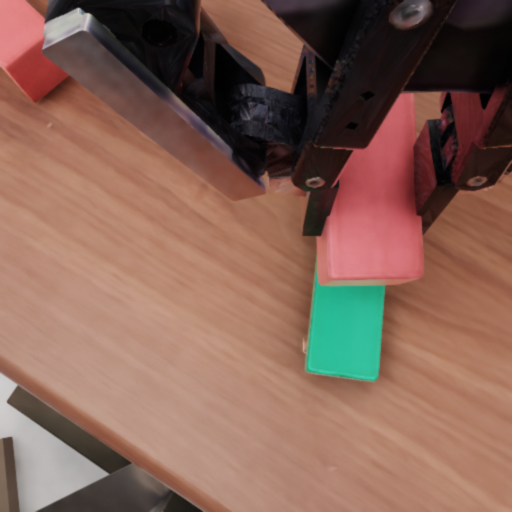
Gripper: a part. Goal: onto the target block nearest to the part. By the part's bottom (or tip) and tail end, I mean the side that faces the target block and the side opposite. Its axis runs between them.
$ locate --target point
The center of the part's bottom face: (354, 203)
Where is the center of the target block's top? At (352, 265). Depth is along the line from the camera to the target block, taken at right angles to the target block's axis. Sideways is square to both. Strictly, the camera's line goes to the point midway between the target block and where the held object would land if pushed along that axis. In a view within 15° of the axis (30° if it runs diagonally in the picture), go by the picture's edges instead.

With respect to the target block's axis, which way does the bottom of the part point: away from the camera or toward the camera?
away

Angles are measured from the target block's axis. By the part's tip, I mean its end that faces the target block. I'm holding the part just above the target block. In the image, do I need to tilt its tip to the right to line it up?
Yes

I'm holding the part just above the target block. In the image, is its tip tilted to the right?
No

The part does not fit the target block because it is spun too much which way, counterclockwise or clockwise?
counterclockwise

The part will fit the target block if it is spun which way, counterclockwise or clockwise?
clockwise

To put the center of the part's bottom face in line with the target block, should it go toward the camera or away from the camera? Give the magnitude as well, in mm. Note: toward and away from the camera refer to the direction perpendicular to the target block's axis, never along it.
13 mm toward

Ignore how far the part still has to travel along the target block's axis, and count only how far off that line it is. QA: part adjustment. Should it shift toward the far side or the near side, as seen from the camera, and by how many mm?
Near side, 13 mm

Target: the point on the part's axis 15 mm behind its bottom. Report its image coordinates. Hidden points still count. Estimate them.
(362, 193)

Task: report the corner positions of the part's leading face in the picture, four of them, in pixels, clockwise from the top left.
(312, 125), (390, 123), (398, 285), (317, 286)

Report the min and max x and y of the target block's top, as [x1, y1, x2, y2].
[305, 162, 394, 382]

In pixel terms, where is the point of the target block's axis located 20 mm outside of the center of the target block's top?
(359, 252)

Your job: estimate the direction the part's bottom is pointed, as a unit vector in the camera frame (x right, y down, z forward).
[0.02, 0.13, 0.99]

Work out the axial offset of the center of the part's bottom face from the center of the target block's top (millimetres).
30

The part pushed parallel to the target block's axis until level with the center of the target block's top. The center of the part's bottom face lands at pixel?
(344, 230)
